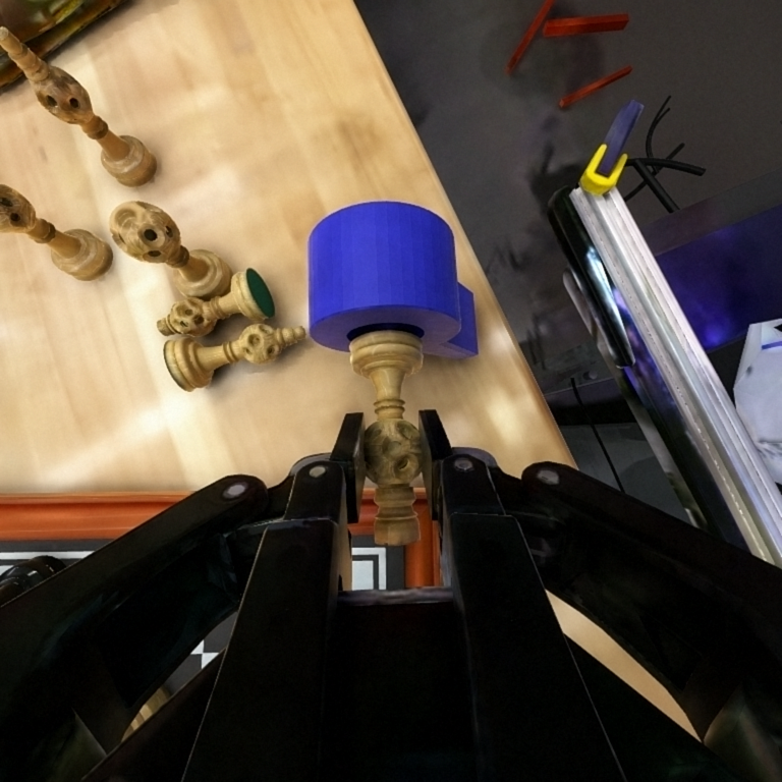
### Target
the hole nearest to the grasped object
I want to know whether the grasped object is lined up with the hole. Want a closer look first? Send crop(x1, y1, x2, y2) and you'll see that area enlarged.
crop(260, 260, 560, 560)
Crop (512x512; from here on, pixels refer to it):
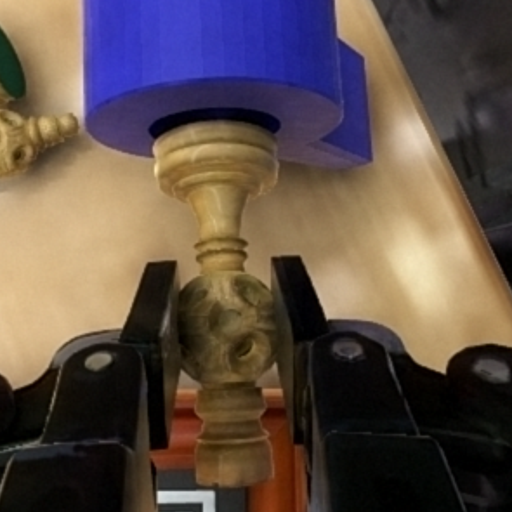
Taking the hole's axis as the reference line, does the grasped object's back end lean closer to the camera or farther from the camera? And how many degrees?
Closer, 9 degrees
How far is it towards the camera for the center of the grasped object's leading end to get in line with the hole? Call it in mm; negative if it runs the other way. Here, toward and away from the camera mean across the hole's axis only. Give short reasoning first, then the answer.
Leading end at (215, 149), hole at (214, 130)
Gap along the axis ≈ 3.7 mm
Pushed straight in, it lands at (215, 135)
Its miss has a component of 5.0 px farther from the camera
Scale that way ≈ 1.2 px/mm
Offset = 5.0 / 1.2 = 4.2 mm
Answer: 4.2
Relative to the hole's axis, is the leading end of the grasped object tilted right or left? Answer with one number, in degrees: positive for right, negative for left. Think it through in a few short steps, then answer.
Leading end at (215, 149)
50 mm back along its center line: (226, 355)
If it were straight, that would be at (225, 354)
The difference has a component of 0.7 px right
At about 4.33 px/mm, that's 0.7 / 4.33 = 0.2 mm
Its back end leans asin(0.2 / 50) = 0° that way
Answer: 0
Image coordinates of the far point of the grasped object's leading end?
(216, 173)
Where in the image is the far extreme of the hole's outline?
(215, 148)
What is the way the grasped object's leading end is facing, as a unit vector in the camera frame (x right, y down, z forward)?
[-0.05, -0.96, 0.28]
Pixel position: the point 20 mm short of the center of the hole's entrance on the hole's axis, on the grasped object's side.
(218, 211)
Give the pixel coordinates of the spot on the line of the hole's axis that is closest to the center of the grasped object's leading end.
(215, 145)
